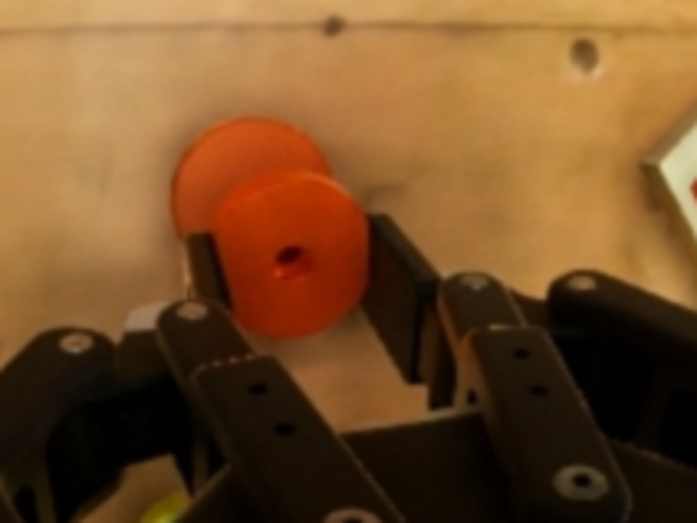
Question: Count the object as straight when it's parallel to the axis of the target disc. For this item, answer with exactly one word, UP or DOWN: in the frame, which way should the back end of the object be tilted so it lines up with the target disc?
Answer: UP

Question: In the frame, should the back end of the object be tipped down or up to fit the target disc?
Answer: up

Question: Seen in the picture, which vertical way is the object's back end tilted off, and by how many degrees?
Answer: Down, 8.5°

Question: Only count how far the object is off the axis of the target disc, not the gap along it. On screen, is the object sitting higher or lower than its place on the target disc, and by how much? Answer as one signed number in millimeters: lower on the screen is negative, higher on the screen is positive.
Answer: -9.5 mm

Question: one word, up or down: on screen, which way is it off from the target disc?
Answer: down

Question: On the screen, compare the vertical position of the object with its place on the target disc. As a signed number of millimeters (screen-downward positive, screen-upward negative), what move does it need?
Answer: -9.5 mm

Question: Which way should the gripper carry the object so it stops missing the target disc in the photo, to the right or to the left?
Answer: It should carry it to the left.
